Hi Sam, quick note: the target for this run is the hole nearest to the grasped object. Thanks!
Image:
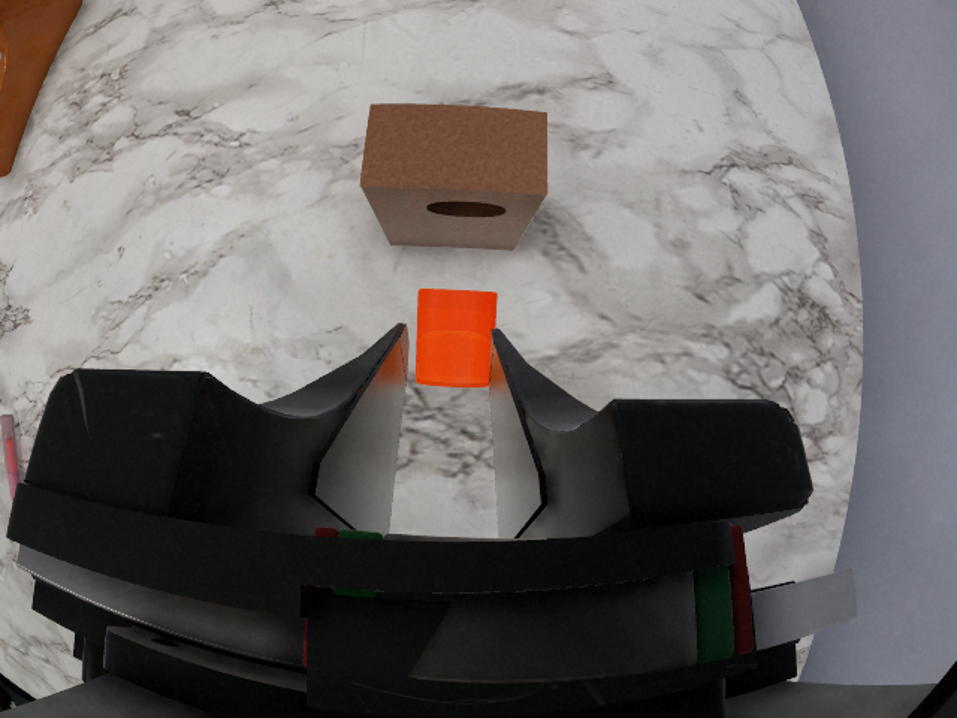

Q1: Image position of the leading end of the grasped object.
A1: (457, 290)

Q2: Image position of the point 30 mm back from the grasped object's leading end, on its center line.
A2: (453, 381)

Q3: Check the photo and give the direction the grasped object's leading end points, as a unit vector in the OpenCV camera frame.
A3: [0.05, -0.99, -0.11]

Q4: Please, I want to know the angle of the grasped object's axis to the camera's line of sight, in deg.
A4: 88 deg

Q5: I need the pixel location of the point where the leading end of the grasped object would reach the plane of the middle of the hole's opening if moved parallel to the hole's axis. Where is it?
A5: (461, 205)

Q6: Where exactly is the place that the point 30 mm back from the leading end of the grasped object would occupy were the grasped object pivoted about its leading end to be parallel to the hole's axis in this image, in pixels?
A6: (454, 382)

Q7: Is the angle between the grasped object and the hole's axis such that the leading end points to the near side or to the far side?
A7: near side

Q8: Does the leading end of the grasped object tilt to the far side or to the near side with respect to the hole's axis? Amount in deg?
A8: near side, 6 deg

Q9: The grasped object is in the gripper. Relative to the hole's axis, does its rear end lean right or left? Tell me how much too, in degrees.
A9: 0 deg

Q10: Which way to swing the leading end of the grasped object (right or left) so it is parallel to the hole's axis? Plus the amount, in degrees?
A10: 0 deg

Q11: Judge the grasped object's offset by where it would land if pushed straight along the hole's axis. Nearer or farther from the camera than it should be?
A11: nearer

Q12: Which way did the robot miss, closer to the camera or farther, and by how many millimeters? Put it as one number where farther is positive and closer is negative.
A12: -4 mm
